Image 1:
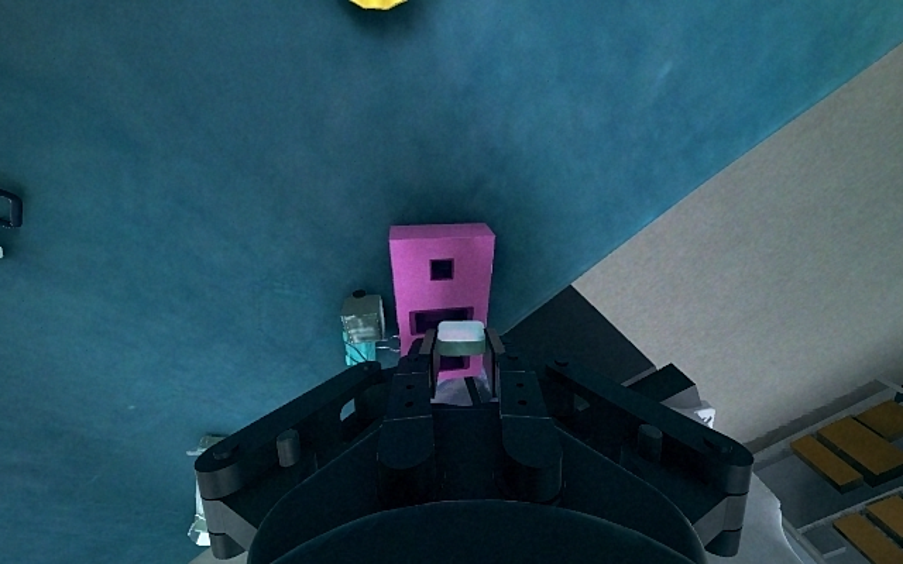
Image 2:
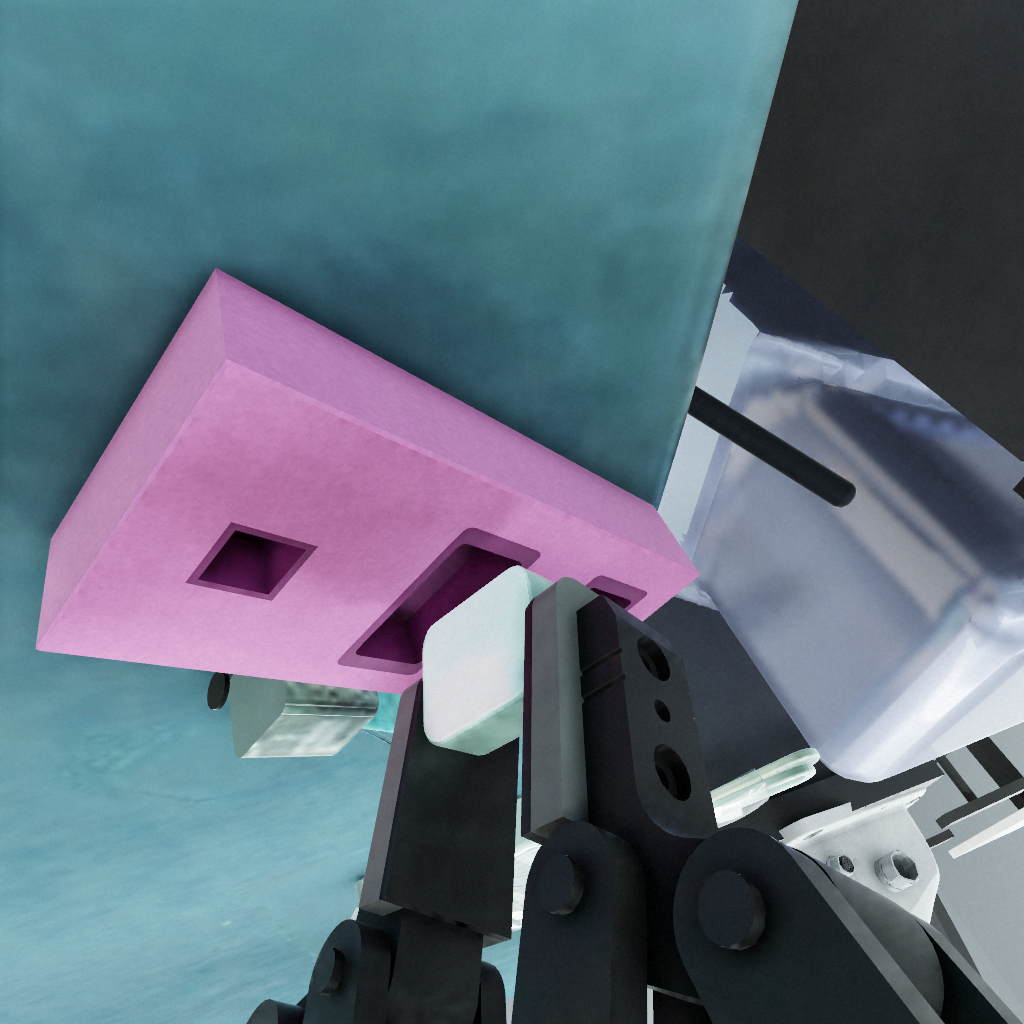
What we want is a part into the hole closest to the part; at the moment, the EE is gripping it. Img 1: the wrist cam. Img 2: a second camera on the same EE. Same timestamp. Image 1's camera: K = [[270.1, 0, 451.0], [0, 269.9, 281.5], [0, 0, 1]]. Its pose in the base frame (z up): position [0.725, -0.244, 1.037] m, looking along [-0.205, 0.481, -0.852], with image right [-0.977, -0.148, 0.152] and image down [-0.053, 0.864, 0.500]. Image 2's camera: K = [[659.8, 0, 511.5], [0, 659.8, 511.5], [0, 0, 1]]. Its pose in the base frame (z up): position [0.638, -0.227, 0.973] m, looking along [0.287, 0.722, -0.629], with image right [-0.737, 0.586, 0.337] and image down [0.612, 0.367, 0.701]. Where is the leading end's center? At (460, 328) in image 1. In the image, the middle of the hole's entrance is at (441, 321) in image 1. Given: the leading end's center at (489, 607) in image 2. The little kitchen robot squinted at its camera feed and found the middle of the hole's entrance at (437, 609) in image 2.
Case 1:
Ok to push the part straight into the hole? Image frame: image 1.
Not yet. Swing the part's tail end 8° right and 13° away from the camera, pivoting on its leading end. Shift the part 10 mm left and 3 mm towards the camera. Then guide it straight in.
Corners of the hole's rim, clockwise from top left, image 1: (414, 313), (468, 308), (466, 328), (416, 332)
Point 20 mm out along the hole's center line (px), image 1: (446, 343)
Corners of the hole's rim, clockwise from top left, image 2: (462, 542), (524, 563), (417, 664), (352, 654)
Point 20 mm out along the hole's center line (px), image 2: (469, 704)
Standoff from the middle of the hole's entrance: 8 mm
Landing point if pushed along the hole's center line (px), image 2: (476, 573)
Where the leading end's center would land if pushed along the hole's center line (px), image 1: (458, 320)
